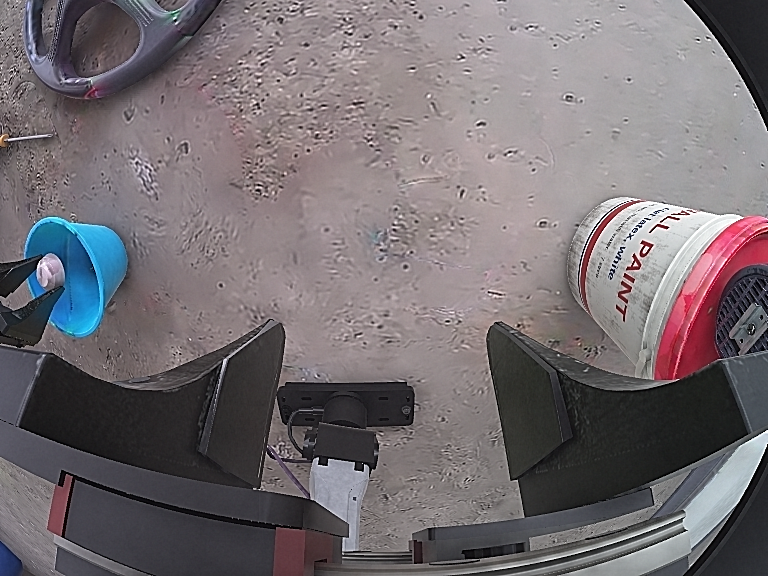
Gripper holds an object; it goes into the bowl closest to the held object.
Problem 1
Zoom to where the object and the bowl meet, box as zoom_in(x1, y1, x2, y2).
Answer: zoom_in(0, 150, 200, 350)
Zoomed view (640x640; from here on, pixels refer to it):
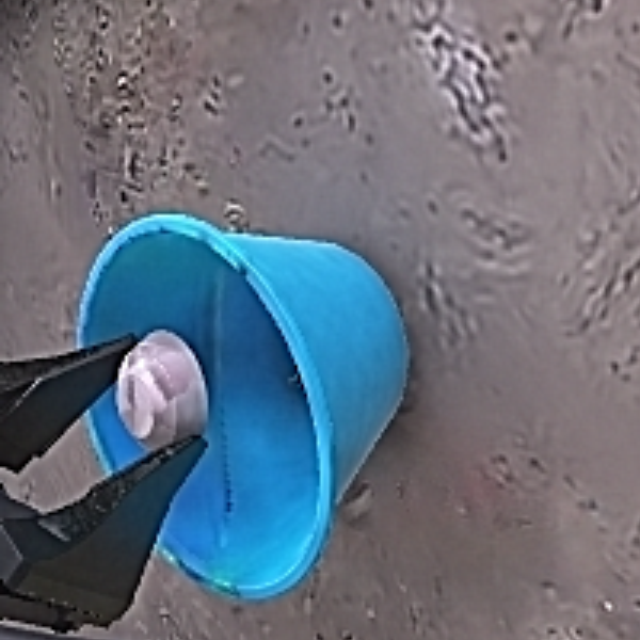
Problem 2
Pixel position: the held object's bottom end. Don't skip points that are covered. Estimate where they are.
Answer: (171, 391)
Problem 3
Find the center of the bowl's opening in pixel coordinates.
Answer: (213, 405)
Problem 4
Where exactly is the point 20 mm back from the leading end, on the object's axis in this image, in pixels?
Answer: (138, 404)
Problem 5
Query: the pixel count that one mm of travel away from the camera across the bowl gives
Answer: 1.4
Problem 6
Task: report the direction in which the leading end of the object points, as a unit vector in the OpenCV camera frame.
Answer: [-0.01, -0.29, 0.96]
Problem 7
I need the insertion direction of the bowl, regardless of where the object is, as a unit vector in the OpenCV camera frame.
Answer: [-0.02, -0.36, 0.93]
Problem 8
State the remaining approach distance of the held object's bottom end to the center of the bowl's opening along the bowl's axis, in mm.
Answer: 13 mm
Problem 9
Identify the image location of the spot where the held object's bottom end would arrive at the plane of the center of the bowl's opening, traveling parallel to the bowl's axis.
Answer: (191, 381)
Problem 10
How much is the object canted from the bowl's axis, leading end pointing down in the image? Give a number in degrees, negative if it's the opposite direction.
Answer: 4
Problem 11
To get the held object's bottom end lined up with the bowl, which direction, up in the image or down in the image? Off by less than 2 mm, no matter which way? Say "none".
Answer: Down
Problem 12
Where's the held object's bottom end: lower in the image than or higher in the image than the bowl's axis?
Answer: Higher
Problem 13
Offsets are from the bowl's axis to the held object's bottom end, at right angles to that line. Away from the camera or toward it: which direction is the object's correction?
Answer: Toward the camera.
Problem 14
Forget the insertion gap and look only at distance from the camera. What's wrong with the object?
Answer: Too far from the camera.
